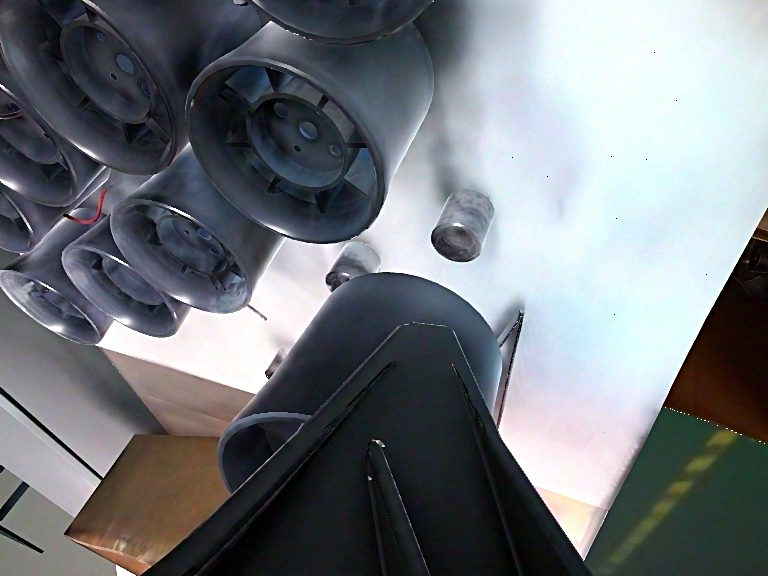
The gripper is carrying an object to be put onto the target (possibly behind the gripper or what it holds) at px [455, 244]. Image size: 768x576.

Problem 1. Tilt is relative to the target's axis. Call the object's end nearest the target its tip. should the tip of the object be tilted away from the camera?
no
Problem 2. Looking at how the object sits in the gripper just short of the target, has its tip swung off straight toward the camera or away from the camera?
Its tip has swung 11° away from the camera.
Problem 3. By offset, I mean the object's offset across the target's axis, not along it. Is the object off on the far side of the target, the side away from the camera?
No
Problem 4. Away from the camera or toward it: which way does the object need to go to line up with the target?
away
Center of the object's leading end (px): (406, 349)
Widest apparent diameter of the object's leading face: 191 px
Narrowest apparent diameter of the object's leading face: 132 px
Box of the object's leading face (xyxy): [320, 271, 502, 415]
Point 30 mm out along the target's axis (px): (427, 309)
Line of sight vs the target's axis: 45 degrees
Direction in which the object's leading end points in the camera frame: [0.32, -0.58, 0.75]
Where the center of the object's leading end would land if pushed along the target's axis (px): (456, 233)
